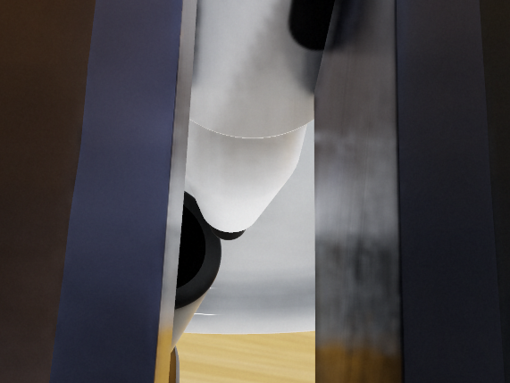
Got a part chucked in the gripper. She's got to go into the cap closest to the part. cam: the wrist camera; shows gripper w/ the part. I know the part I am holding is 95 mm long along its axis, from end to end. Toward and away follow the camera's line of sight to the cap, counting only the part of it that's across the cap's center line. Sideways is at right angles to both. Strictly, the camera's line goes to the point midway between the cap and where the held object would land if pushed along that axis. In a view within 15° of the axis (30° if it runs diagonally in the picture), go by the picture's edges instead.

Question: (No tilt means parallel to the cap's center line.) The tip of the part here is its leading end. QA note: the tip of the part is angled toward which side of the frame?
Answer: Right

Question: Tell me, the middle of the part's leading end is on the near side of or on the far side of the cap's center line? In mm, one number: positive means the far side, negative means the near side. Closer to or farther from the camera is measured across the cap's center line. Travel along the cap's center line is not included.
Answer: -0.3

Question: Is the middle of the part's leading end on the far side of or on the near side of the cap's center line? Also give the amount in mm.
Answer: Near side, 0.3 mm

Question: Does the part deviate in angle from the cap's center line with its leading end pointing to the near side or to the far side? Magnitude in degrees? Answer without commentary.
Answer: Far side, 8.4°

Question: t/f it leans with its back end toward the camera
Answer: true
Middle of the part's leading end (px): [226, 233]
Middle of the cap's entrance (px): [152, 241]
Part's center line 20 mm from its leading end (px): [247, 66]
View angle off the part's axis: 24.8°

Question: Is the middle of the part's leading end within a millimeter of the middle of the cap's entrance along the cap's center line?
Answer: No
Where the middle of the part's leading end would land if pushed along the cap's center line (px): [203, 273]
